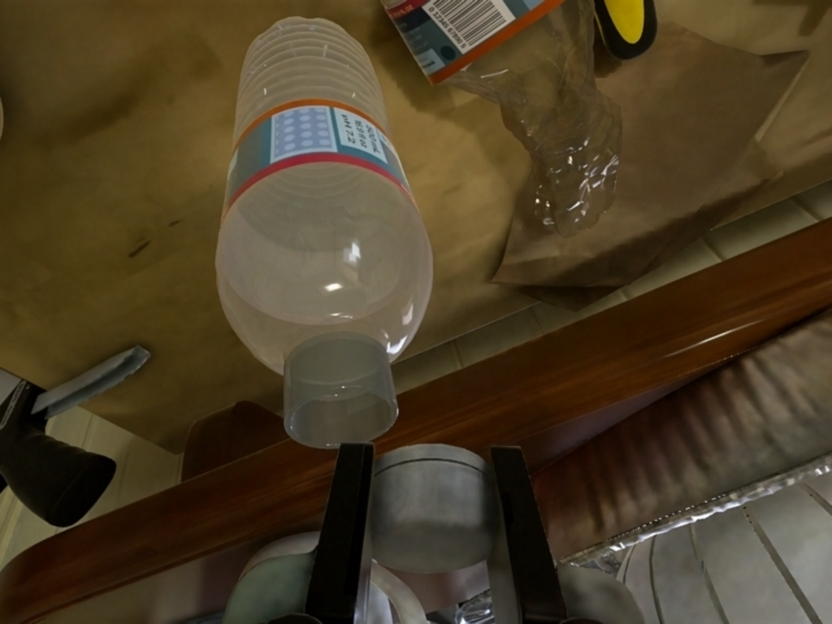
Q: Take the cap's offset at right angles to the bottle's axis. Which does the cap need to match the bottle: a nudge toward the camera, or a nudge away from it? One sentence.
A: It needs a nudge toward the camera.

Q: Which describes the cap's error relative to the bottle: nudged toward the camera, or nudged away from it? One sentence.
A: It's nudged away from the camera.

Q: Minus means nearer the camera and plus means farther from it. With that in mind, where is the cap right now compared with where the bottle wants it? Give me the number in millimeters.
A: +3 mm

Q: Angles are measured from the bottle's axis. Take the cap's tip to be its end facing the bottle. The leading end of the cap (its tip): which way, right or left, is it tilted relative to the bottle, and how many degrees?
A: Right, 10°

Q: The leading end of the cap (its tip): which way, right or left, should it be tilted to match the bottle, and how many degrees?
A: Left, 10°

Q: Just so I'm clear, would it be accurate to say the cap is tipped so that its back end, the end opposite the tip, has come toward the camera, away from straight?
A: Yes

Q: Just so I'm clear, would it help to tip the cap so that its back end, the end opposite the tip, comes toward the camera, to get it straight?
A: No

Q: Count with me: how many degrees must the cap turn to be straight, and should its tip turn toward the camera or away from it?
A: 5 degrees, toward the camera.

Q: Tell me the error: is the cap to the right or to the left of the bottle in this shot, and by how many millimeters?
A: To the right, 17 millimeters

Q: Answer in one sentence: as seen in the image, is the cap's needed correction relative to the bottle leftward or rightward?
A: Its needed correction is leftward.

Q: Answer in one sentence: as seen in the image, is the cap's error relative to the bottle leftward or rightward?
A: Its error is rightward.
